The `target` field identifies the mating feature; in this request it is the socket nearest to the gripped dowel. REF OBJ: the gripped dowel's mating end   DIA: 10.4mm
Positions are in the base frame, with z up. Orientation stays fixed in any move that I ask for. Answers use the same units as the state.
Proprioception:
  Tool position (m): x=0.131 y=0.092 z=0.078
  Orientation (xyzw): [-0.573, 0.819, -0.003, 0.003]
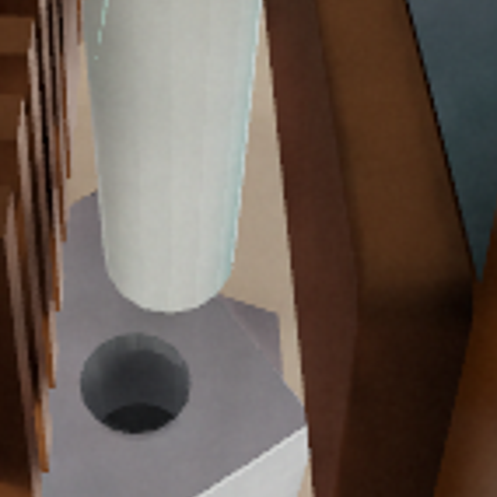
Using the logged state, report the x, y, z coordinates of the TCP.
x=0.131 y=0.092 z=0.078
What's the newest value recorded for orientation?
[-0.573, 0.819, -0.003, 0.003]
